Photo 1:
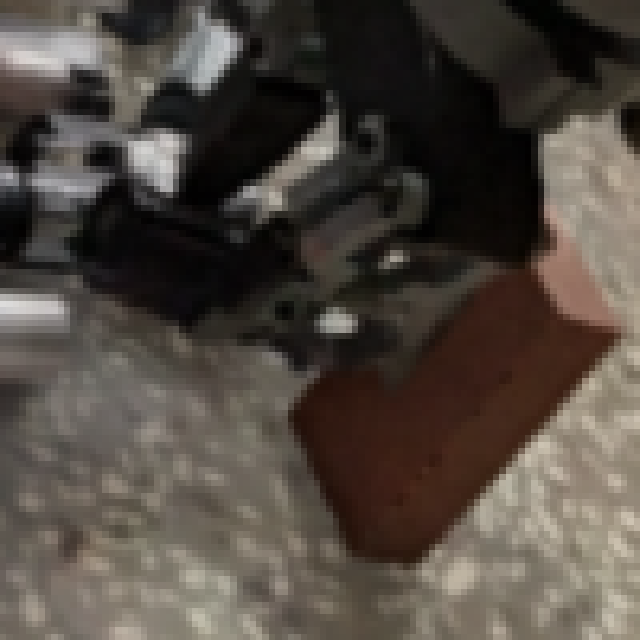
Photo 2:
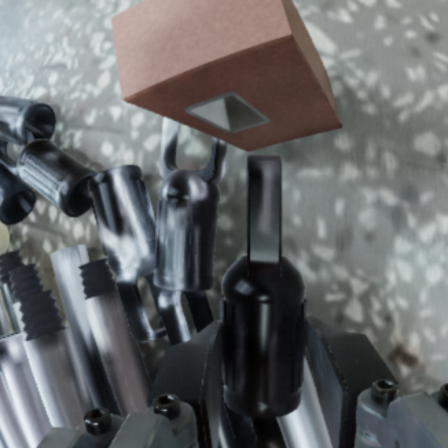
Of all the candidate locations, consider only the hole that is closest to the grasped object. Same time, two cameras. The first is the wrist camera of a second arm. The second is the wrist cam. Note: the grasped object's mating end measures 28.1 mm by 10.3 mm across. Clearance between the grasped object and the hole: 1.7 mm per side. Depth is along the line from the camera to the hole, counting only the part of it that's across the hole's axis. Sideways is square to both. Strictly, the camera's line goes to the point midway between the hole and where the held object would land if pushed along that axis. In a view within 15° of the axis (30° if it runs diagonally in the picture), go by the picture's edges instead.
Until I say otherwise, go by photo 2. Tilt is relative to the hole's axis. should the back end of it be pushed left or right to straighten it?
right
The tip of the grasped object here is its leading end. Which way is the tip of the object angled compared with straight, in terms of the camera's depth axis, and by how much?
Toward the camera, 5°
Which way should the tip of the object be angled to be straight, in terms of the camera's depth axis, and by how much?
Away from the camera, 5°
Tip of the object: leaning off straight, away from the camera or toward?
Toward
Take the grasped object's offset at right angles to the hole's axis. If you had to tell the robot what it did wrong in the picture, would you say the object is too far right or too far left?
I'd say it's too far right.
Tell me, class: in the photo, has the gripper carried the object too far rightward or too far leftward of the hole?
It has carried it too far rightward.
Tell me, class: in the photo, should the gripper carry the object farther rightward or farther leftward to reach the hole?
It should carry it farther leftward.
